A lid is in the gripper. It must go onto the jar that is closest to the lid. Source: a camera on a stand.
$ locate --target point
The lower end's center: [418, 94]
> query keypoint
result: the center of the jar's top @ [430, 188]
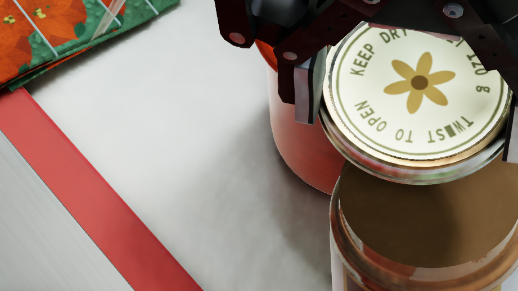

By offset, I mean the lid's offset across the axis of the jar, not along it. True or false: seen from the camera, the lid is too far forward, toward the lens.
False
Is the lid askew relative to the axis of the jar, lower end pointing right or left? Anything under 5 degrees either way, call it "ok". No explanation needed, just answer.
ok
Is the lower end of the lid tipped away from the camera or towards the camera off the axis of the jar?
away
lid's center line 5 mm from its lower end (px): [419, 87]
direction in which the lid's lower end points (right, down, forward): [0.07, 0.47, 0.88]
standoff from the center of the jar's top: 31.0 mm
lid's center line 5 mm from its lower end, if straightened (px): [418, 86]
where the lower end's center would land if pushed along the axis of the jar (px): [418, 142]
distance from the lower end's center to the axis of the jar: 20.6 mm
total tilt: 5 degrees
